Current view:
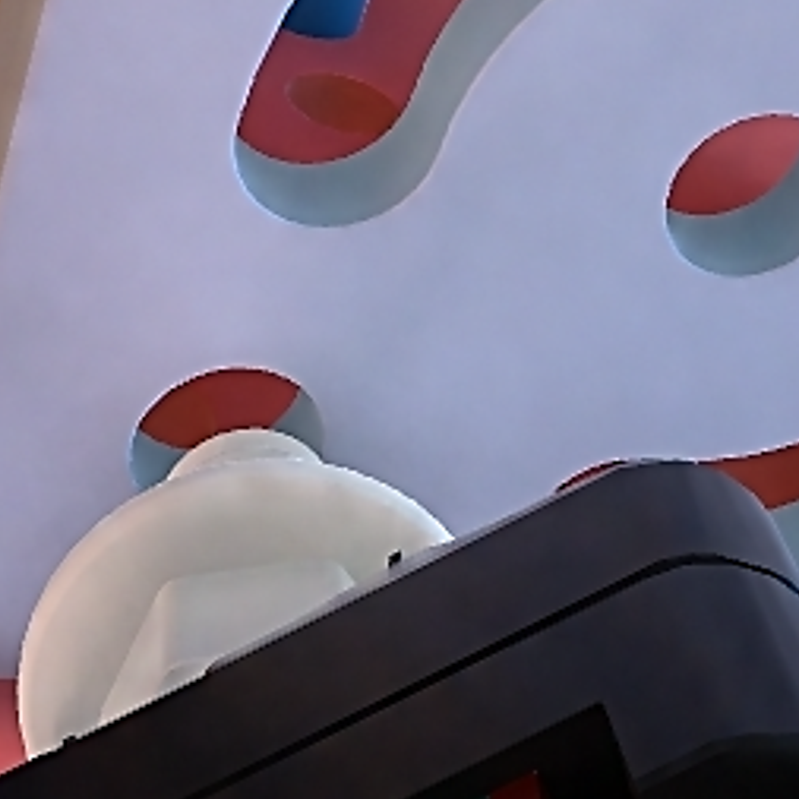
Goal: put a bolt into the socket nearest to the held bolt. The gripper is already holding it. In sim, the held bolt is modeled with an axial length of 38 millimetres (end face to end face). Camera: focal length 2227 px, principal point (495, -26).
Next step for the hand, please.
Tilt the bolt's back end 4° to the right and 14° away from the viewer, pivoting on its leading end. Move the bolt 1 mm to the left and 4 mm toward the viewer. Then slide it straight in.

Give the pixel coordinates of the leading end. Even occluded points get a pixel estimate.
(248, 495)

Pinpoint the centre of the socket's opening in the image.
(228, 447)

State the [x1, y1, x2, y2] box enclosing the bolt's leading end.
[167, 422, 328, 567]

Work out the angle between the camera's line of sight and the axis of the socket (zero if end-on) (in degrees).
40°

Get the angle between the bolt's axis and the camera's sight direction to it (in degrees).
28°

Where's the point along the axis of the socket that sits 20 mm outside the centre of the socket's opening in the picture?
(269, 624)

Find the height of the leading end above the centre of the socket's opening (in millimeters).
2 mm

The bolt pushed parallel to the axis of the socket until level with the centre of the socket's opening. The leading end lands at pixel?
(244, 479)

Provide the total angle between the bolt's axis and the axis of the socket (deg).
14°
